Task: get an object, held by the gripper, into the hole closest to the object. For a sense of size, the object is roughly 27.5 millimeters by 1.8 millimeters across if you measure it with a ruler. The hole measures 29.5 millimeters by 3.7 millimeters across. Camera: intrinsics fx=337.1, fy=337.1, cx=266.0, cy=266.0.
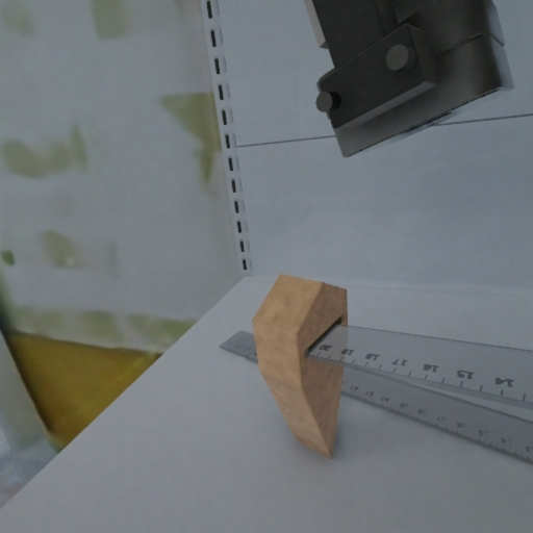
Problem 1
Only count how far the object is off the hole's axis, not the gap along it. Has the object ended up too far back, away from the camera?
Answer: No

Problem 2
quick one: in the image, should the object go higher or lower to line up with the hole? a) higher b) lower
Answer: a

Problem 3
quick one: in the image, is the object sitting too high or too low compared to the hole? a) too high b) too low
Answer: b

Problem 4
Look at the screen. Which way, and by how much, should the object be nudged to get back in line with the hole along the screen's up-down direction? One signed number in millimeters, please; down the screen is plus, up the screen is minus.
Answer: -2.7 mm

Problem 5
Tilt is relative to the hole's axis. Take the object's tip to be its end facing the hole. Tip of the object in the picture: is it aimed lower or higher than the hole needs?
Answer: lower

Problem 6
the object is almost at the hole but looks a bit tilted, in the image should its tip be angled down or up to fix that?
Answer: its tip should be angled up.

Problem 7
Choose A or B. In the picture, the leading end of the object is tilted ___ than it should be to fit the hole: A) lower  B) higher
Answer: A

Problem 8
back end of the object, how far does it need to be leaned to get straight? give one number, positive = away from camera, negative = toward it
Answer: +4.6°

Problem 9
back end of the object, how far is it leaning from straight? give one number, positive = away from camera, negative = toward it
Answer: -4.6°

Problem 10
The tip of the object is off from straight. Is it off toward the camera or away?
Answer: away
